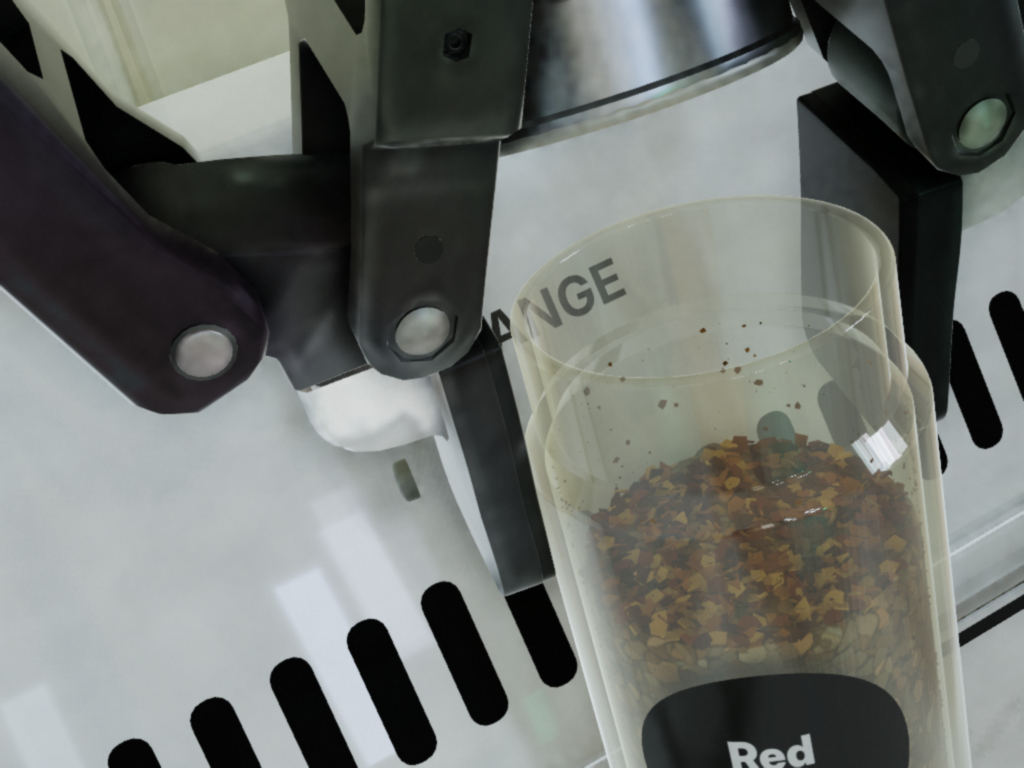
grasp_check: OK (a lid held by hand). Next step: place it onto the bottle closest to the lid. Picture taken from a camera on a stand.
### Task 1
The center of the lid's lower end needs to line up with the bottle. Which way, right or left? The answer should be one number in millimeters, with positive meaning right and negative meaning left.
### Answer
6.7
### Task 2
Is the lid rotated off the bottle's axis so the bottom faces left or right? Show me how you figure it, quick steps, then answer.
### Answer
Bottom at x=594, y=101
10 mm back along its center line: x=567, y=10
If it were straight, that would be at x=574, y=12
The difference has a component of 7.1 px left
At about 9.55 px/mm, that's 7.1 / 9.55 = 0.7 mm
Its back end leans asin(0.7 / 10) = 4° that way, so its bottom points right
Answer: right
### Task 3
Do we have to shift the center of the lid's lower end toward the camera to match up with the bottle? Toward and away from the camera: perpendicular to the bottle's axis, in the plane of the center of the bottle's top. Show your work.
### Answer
Bottom at x=594, y=101, bottle at x=696, y=280
Gap along the axis ≈ 13.8 mm
Pushed straight on, it lands at x=619, y=216
Its miss has a component of 78.4 px away from the camera
Scale that way ≈ 4.09 px/mm
Offset = 78.4 / 4.09 = 19.2 mm
Answer: yes
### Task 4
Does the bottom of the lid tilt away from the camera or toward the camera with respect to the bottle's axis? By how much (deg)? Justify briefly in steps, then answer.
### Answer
If it were straight, the lid would be seen about 70° from end-on
It's seen about 83° from end-on
Its back end leans 83 - 70 = 13° away from the camera, so its bottom points toward the camera
Answer: toward, 13 degrees
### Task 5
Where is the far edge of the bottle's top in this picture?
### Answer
x=677, y=202
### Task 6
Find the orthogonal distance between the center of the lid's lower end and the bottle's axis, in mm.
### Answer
20.3 mm
